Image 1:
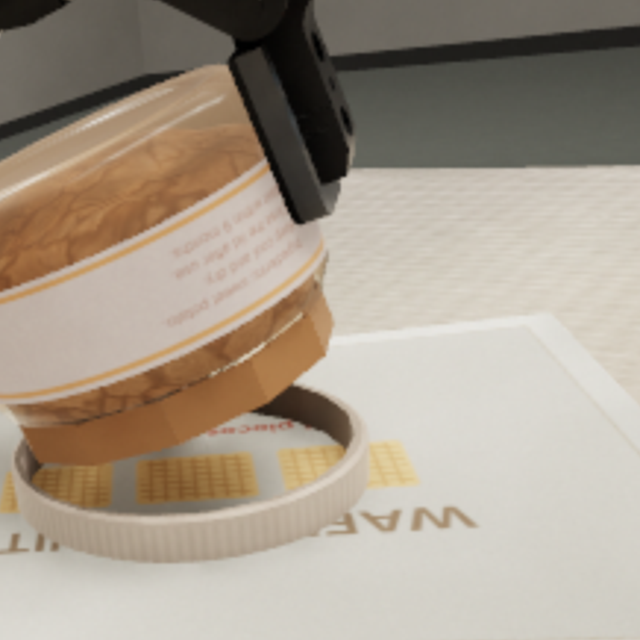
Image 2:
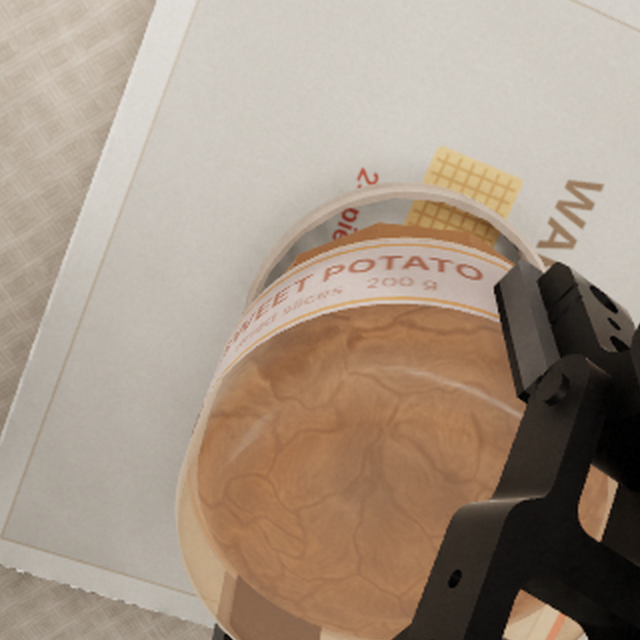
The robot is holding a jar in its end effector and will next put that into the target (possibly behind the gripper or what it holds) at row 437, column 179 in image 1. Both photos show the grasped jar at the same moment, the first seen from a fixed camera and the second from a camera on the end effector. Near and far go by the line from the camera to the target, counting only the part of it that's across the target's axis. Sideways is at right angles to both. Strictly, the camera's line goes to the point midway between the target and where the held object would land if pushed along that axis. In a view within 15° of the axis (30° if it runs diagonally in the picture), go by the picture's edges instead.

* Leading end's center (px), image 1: [171, 384]
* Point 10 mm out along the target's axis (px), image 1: [175, 400]
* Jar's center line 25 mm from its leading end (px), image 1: [130, 292]
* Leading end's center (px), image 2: [404, 370]
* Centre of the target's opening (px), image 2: [402, 351]
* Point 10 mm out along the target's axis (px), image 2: [406, 364]
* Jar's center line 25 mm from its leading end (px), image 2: [401, 433]
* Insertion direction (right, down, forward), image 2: [-0.05, -0.27, 0.96]
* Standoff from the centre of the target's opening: 14.0 mm
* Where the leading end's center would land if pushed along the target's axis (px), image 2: [397, 352]
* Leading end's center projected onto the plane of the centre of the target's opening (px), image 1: [177, 436]

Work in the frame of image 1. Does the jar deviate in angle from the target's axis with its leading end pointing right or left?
Right

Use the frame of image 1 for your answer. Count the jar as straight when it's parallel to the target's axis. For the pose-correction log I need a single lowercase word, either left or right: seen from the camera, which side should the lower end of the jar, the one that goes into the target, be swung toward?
left

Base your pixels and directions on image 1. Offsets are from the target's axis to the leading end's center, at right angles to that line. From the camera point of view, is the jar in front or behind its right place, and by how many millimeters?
Behind, 0.9 mm

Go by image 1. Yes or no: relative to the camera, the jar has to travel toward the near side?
Yes

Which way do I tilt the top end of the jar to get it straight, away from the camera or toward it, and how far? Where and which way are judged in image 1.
Toward the camera, 2.6 degrees

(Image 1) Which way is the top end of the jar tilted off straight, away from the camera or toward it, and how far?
Away from the camera, 2.6 degrees

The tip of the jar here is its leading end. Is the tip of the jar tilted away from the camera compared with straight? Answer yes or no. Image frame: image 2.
no
